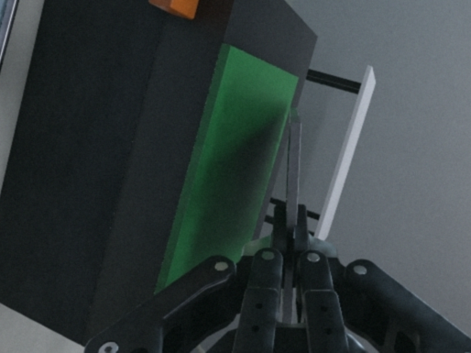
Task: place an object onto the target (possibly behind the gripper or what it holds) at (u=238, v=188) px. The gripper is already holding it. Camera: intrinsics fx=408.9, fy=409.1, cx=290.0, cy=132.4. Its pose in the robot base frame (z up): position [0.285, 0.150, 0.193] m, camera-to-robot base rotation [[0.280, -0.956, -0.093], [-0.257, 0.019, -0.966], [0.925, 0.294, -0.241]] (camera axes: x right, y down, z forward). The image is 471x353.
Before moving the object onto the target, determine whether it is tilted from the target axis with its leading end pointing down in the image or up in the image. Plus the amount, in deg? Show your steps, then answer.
Leading end at [285, 210]
10 mm back along its center line: [302, 211]
If it were straight, that would be at [301, 216]
The difference has a component of 5.0 px up in the image
At about 1.67 px/mm, that's 5.0 / 1.67 = 3.0 mm
Its back end leans asin(3.0 / 10) = 17° that way, so its leading end points down in the image
Answer: Down, 17°

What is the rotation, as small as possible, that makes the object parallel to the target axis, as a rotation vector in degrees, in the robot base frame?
[-16, -14, 0]

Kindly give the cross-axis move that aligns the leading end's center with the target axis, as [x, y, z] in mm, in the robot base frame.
[2.8, 0.7, 0.0]

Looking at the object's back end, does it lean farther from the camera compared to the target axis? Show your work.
If it were straight, the object would be seen about 79° from end-on
It's seen about 90° from end-on
Its back end leans 90 - 79 = 11° farther from the camera, so its leading end points closer to the camera
Answer: Yes

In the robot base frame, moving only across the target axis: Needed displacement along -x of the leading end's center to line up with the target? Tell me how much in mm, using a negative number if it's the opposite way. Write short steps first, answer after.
Move down in the image ≈ -2.5 mm, along [-0.96, 0.27, 0.00]
Move farther from the camera ≈ -1.5 mm, along [-0.27, -0.96, 0.00]
x: -2.5 × -0.96 + -1.5 × -0.27 = 2.8 mm
Answer: -2.8

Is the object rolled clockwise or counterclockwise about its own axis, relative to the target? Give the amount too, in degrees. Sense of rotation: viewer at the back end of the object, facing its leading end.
Counterclockwise, 3°
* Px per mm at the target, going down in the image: 1.6
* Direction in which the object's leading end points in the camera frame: [-1.00, -0.04, -0.01]
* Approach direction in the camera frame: [-0.92, -0.29, 0.24]
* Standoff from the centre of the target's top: 32.9 mm
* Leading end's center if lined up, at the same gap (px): [286, 206]
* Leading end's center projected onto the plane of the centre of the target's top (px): [237, 192]
